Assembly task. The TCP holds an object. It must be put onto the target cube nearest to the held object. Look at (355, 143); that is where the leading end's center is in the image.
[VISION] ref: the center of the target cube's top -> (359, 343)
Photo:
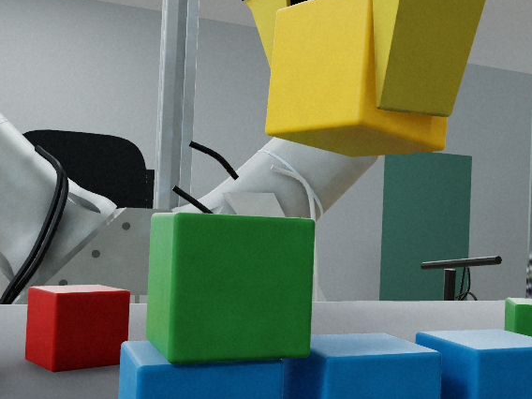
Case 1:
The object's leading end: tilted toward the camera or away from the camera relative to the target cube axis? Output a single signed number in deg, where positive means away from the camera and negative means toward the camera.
-3
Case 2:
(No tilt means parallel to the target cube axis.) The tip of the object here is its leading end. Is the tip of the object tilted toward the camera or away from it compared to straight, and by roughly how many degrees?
Toward the camera, 3°
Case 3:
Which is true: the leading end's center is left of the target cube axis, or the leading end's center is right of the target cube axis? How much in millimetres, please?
Left, 2.8 mm
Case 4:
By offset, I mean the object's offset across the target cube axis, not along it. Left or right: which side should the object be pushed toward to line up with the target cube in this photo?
right
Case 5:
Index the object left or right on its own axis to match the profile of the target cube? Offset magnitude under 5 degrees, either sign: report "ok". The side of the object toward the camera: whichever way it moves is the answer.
Left
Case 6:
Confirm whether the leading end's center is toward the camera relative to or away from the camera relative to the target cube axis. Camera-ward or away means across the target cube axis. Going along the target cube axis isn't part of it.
Toward
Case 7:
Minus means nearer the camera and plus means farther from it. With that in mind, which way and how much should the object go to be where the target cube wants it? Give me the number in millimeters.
+12.9 mm
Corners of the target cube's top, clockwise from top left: (280, 335), (384, 332), (444, 352), (326, 357)
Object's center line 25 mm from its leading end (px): (364, 37)
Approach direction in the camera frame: [-0.04, 1.00, -0.03]
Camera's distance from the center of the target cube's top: 16.6 cm
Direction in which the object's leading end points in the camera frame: [-0.09, 0.99, -0.08]
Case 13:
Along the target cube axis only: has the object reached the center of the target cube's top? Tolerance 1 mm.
No
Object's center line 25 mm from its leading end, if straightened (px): (359, 35)
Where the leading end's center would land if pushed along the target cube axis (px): (346, 352)
